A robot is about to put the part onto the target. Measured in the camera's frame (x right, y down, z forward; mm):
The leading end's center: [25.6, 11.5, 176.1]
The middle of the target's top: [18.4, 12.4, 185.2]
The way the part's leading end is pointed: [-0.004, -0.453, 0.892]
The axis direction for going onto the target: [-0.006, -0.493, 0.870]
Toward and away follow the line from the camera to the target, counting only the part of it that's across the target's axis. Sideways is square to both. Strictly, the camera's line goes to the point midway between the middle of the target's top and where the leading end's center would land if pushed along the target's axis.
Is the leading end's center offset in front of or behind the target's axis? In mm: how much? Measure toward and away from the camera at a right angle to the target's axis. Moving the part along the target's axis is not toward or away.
In front, 4 mm

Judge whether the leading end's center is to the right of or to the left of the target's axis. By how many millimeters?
Right, 8 mm

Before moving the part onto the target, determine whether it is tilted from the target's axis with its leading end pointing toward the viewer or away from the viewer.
Away

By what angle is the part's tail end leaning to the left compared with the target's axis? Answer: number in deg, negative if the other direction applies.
0
